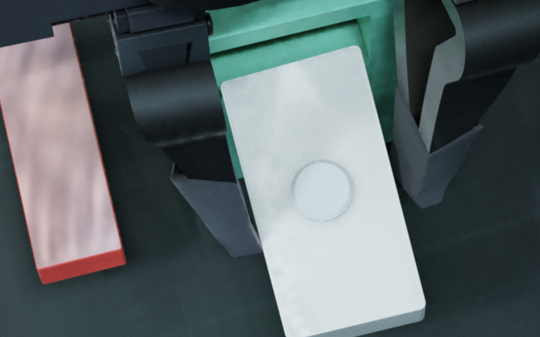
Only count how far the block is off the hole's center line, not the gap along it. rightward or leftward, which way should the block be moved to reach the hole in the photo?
rightward

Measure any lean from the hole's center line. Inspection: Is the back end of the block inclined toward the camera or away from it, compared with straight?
The back end is inclined 12° away from the camera.

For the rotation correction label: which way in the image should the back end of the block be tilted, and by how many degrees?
Right, 2°

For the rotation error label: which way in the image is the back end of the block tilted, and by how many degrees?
Left, 2°

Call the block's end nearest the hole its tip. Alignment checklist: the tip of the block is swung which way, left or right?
right

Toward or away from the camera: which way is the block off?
Away from the camera

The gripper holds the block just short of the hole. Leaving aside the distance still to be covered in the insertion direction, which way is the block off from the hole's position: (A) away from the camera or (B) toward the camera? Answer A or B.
A
